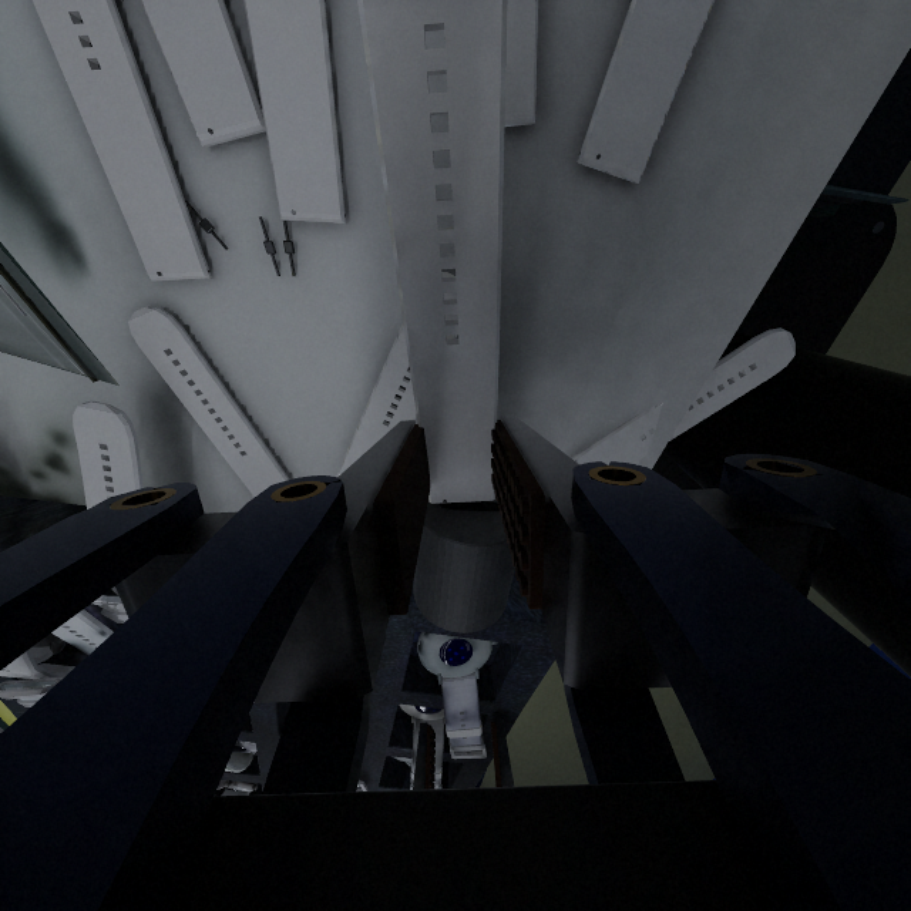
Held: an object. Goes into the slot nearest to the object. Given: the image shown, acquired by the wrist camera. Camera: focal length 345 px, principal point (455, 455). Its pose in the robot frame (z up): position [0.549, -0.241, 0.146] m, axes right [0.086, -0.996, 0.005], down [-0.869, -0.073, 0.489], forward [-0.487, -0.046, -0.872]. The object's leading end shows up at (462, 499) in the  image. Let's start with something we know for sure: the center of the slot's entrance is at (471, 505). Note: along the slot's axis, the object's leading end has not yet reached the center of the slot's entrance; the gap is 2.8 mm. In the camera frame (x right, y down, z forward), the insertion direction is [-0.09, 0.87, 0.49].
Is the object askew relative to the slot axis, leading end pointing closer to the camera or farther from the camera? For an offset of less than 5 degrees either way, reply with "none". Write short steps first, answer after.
If it were straight, the object would be seen about 54° from end-on
It's seen about 42° from end-on
Its rear end leans 54 - 42 = 12° closer to the camera, so its leading end points farther from the camera
=> Farther
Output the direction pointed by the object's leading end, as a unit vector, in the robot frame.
[-0.97, -0.14, -0.19]
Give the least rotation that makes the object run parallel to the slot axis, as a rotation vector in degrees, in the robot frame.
[0, 11, -8]
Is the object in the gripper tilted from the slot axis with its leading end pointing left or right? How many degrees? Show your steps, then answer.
Leading end at (462, 499)
50 mm back along its center line: (453, 358)
If it were straight, that would be at (480, 346)
The difference has a component of 22.9 px left
At about 3.98 px/mm, that's 22.9 / 3.98 = 5.8 mm
Its rear end leans asin(5.8 / 50) = 7° that way, so its leading end points right
=> Right, 7 degrees
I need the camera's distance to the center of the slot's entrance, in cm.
11.8 cm
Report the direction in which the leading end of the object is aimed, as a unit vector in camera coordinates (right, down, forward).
[0.05, 0.76, 0.65]
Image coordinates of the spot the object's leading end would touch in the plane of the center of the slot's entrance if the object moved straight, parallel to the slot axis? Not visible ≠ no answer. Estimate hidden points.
(461, 506)
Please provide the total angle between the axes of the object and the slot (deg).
14 degrees
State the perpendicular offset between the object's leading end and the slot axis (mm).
3.8 mm
